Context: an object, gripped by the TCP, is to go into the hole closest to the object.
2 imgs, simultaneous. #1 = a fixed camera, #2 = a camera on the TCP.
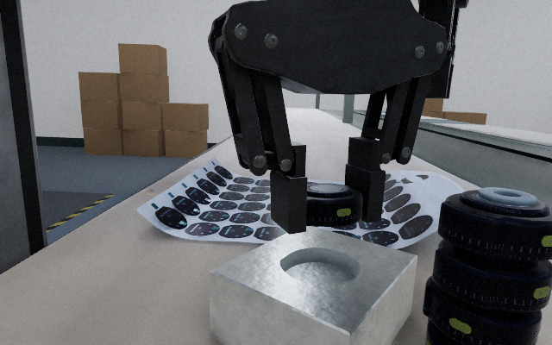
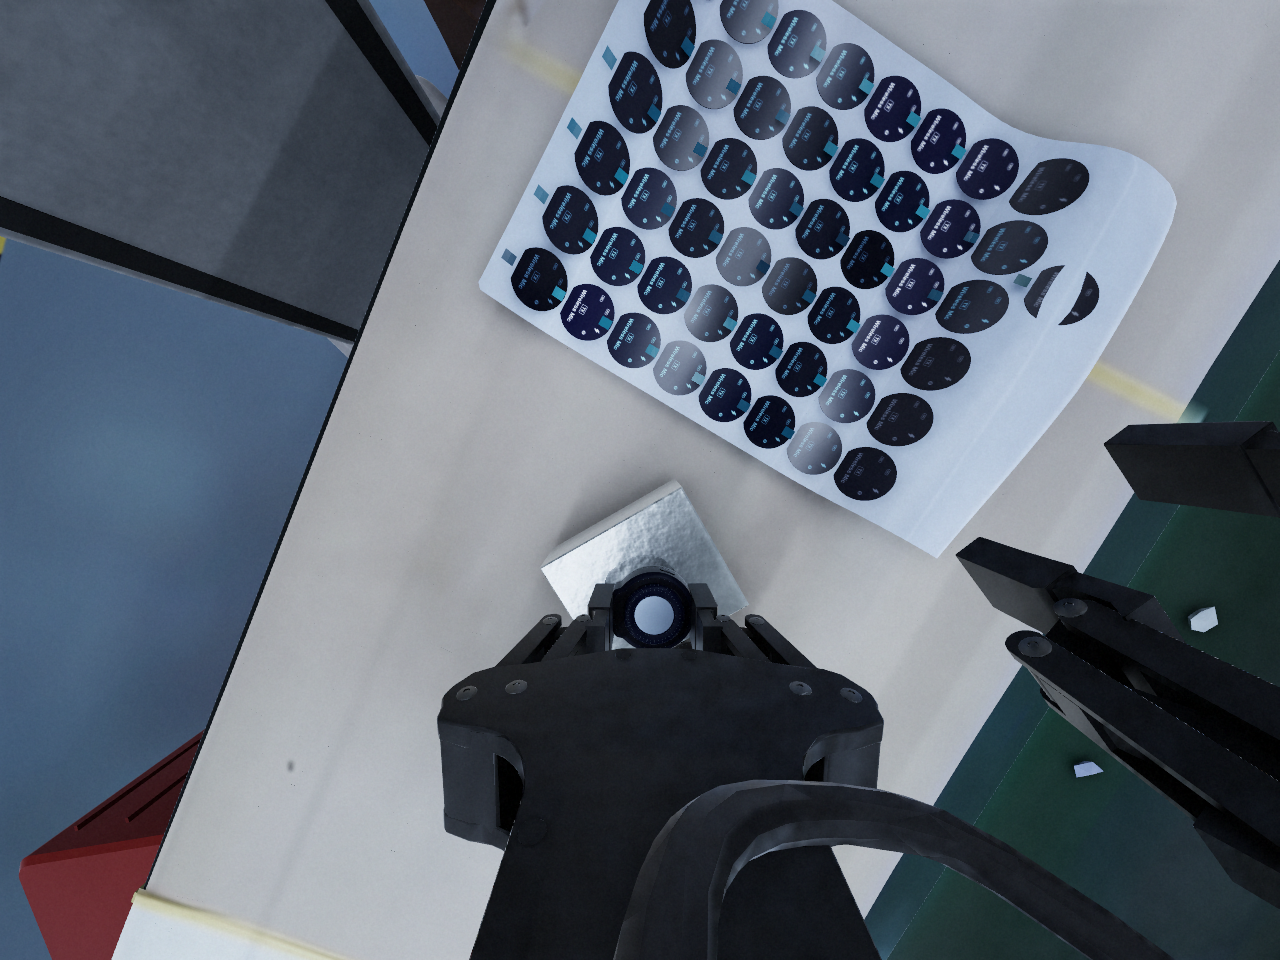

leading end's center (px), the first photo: (324, 216)
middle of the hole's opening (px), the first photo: (320, 264)
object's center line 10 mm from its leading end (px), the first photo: (324, 193)
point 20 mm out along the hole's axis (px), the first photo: (322, 218)
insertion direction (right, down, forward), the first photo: [-0.03, 0.98, 0.21]
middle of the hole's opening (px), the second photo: (642, 590)
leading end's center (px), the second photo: (650, 602)
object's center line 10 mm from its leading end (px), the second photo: (651, 613)
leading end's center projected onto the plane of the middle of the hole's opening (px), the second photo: (648, 583)
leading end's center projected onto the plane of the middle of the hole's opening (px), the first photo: (321, 259)
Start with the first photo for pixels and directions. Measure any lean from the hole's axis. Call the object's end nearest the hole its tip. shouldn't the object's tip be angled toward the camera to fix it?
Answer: no
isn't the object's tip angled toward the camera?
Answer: yes
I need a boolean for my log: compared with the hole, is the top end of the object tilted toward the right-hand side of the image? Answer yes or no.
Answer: no
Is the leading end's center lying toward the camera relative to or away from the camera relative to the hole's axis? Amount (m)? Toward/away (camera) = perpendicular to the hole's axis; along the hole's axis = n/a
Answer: away, 0.004 m
